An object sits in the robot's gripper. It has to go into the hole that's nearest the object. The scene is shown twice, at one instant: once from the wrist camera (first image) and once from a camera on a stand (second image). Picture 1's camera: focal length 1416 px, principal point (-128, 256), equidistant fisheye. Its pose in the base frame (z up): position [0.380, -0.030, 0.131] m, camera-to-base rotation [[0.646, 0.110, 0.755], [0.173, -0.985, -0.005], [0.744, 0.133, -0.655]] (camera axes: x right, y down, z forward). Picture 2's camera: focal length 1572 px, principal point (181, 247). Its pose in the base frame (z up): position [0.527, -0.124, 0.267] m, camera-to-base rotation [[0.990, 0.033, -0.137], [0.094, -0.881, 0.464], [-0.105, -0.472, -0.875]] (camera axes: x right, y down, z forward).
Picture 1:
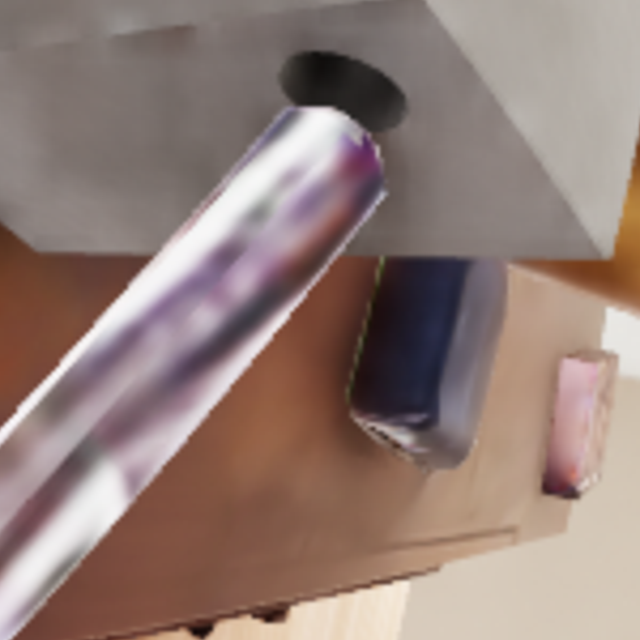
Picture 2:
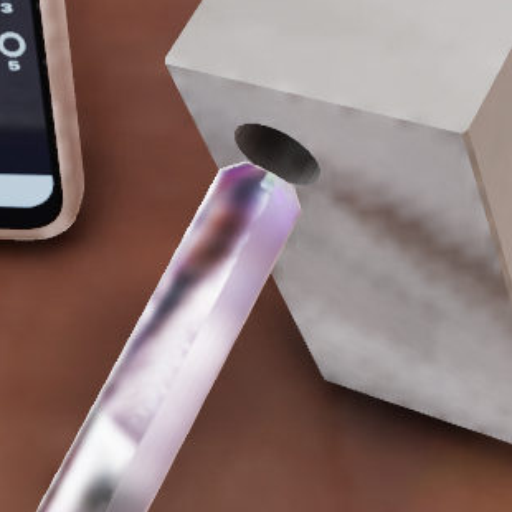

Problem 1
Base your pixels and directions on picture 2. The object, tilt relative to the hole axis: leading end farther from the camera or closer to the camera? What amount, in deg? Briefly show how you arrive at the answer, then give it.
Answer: If it were straight, the object would be seen about 64° from end-on
It's seen about 84° from end-on
Its tail end leans 84 - 64 = 20° farther from the camera, so its leading end points closer to the camera
Final answer: closer, 20 deg
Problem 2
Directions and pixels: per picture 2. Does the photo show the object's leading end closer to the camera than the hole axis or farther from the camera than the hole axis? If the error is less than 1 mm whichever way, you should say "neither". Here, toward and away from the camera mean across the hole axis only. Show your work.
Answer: Picture 2: leading end at (268, 174), hole at (277, 154)
Picture 1: leading end at (347, 135), hole at (342, 93)
Let g be the gap along the axis, d the offset away from picture 2's camera, and s the offset to the right in picture 2
s ≈ 0.5 mm
In picture 2 it looks 3.0 mm out along the axis: 0.89 g + 0.45 d = 3.0
In picture 1 it looks 1.8 mm across the axis (right is positive): -0.99 d + 0.15 s = 1.8
Solving: g = 4.3 mm, d = -1.7 mm
Final answer: closer
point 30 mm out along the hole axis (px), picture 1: (247, 362)
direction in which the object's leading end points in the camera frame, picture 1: [0.67, -0.73, 0.10]
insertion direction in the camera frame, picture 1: [0.41, -0.86, 0.29]
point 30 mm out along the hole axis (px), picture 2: (176, 325)
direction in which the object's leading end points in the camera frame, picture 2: [0.47, -0.88, 0.03]
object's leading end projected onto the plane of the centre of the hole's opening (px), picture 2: (282, 151)
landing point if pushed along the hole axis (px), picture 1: (359, 100)
